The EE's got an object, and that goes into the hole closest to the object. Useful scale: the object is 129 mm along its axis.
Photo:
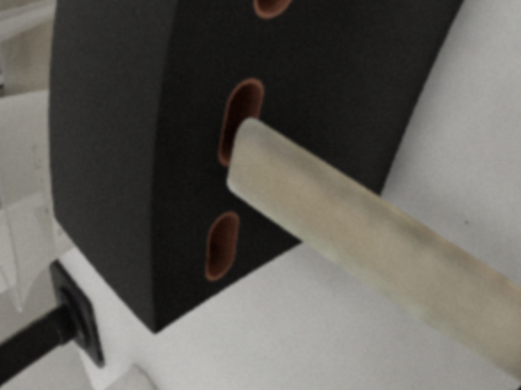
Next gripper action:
Tilt the object's tail end 3.2 degrees closer to the camera, pivoting on its leading end. Shift the object 4.1 mm up in the image and 5.9 mm farther from the camera. Then guide it straight in.
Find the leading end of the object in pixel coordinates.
(238, 152)
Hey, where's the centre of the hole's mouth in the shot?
(240, 123)
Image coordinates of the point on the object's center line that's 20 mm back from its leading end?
(331, 216)
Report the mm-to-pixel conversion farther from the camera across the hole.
3.5
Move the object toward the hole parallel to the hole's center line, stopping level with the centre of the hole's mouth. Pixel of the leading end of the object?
(209, 131)
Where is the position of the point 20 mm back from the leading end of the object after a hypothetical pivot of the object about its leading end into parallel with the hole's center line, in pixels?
(328, 215)
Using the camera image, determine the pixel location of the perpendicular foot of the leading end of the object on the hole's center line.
(270, 143)
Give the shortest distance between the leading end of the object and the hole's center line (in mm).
7.2
